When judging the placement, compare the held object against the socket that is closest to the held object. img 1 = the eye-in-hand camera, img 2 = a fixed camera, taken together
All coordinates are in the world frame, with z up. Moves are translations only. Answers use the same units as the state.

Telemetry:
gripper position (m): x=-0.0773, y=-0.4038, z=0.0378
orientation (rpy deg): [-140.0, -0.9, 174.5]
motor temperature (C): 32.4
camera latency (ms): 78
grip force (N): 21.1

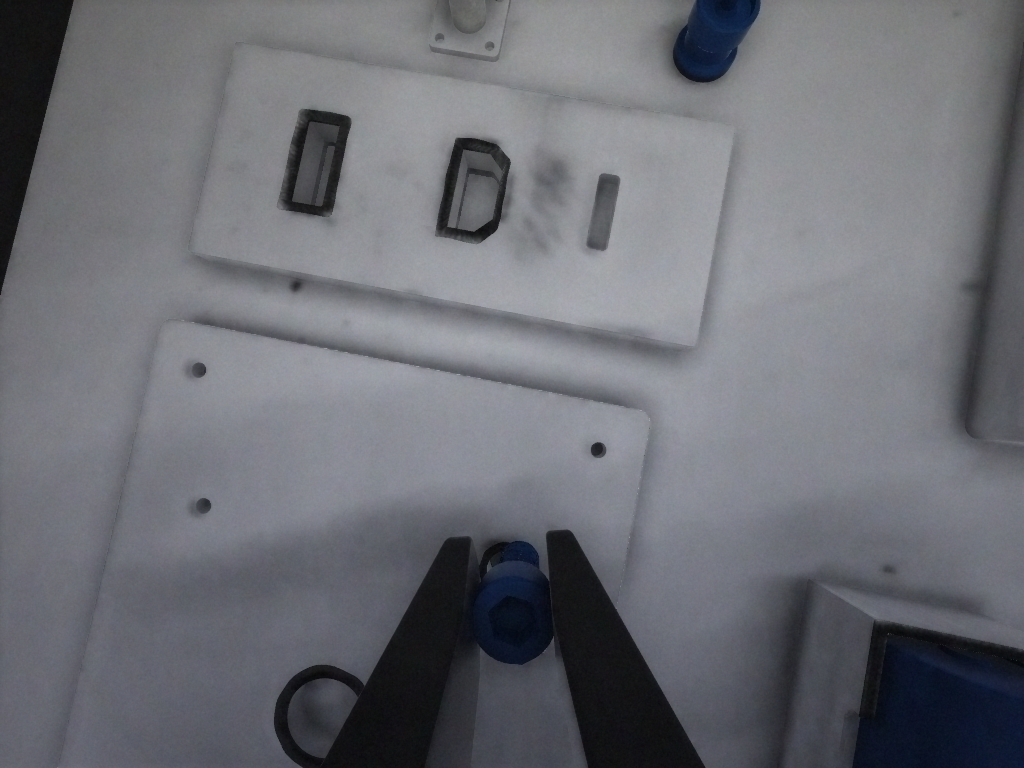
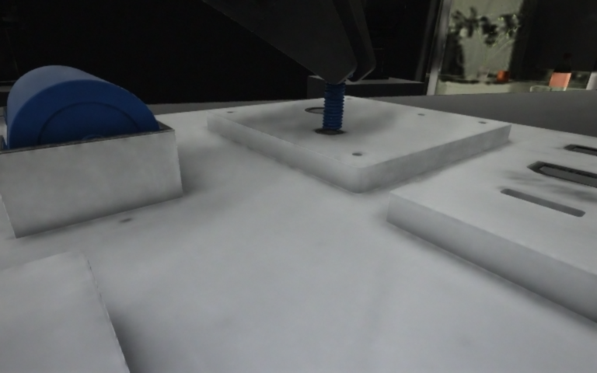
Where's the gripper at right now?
x=-0.0773, y=-0.4038, z=0.0378
